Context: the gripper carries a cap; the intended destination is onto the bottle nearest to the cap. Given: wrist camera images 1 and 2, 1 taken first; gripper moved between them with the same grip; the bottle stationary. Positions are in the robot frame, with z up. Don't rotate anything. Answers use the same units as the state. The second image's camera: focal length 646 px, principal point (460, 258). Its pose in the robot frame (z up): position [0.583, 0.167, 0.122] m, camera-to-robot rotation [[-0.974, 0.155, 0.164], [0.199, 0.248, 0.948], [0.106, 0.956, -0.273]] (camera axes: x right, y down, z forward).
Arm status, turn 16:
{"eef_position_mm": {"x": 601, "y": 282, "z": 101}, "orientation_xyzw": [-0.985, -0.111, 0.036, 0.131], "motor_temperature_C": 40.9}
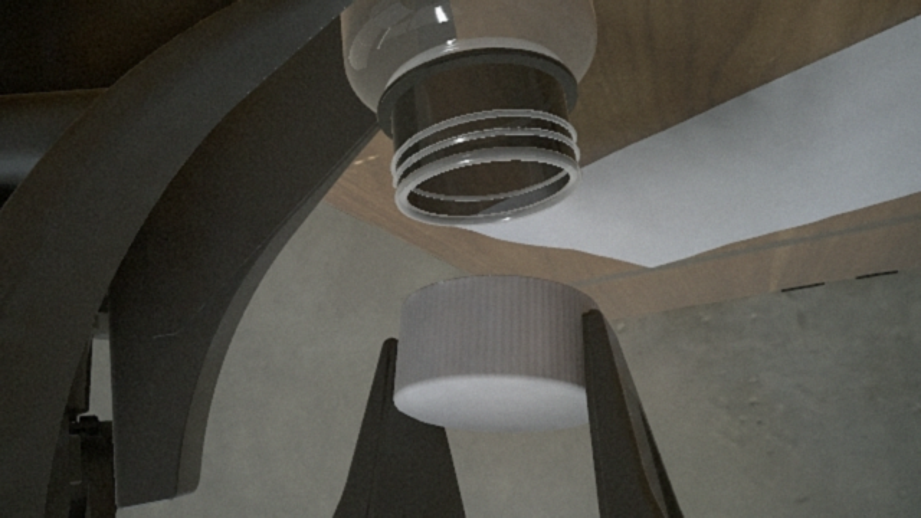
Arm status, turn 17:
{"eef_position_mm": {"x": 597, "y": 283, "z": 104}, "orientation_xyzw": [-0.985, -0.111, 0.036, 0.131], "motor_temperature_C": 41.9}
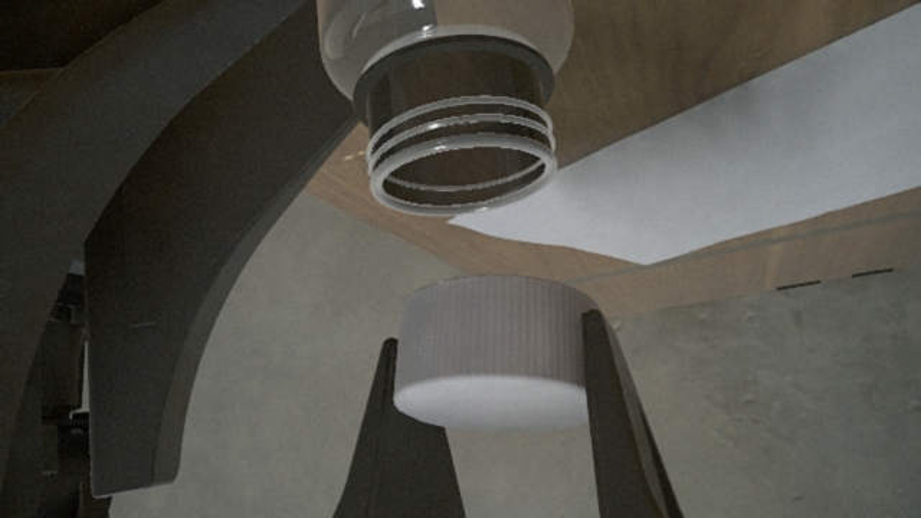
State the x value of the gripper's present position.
597
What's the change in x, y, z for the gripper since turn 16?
{"x": -4, "y": 1, "z": 3}
